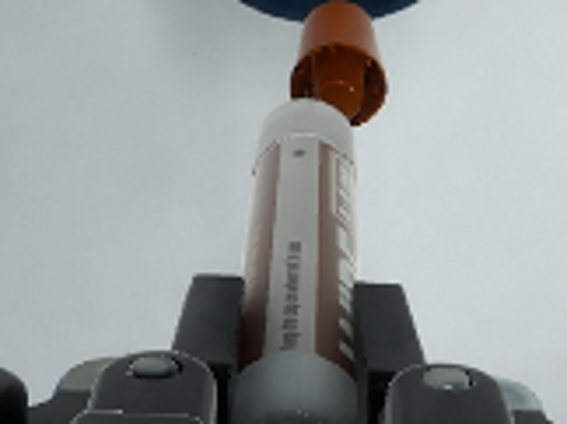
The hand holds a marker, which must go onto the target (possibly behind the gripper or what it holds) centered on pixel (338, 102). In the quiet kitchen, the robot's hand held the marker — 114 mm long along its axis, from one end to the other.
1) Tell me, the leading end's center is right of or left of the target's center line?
left

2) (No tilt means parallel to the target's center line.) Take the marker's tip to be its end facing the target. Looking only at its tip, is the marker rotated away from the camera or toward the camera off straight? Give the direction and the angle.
Away from the camera, 7.8°

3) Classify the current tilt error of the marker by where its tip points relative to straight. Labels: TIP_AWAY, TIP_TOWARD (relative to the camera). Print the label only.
TIP_AWAY

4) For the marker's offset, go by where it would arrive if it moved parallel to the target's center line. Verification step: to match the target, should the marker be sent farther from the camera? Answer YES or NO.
NO

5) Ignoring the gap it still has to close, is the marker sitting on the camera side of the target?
No
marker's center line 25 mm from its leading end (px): (303, 207)
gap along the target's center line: 10.3 mm
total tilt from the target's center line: 7.8 degrees
